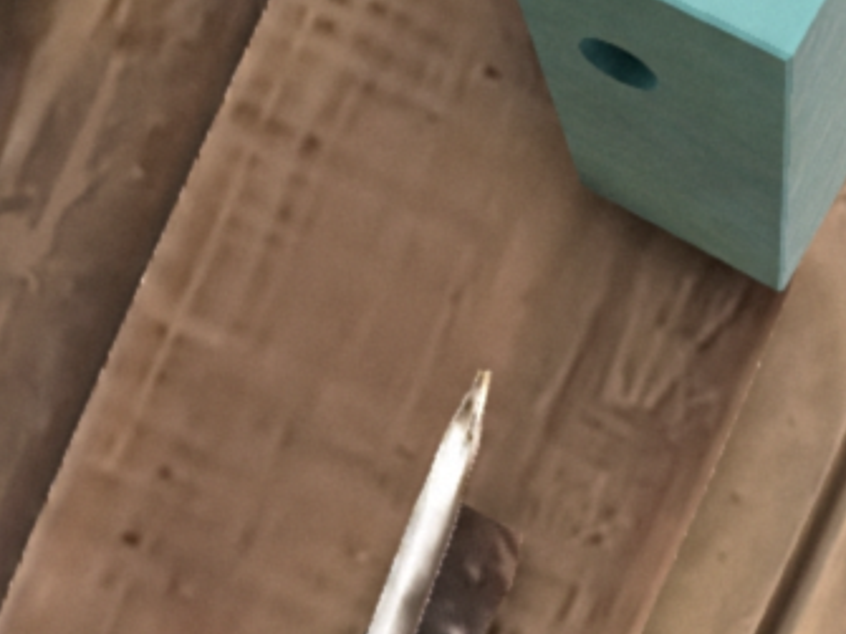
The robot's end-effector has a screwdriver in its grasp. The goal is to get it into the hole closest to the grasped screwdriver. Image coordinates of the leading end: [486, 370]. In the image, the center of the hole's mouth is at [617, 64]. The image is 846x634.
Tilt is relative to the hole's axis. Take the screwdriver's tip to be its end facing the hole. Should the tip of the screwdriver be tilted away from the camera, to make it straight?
No

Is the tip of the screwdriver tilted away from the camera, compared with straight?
Yes

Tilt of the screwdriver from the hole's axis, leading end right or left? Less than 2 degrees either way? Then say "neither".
Left

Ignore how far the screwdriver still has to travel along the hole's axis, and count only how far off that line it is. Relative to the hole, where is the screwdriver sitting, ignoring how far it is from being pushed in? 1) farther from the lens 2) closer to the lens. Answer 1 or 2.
2

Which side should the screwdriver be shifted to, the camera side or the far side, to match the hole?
The far side, 2.3 mm.

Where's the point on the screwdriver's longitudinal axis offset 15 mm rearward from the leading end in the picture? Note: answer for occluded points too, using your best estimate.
[432, 517]

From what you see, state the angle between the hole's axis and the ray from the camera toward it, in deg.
72

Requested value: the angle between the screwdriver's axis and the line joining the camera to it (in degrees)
81

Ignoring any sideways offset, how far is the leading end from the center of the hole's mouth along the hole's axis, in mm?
34.0 mm

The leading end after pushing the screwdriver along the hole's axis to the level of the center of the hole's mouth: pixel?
[660, 81]
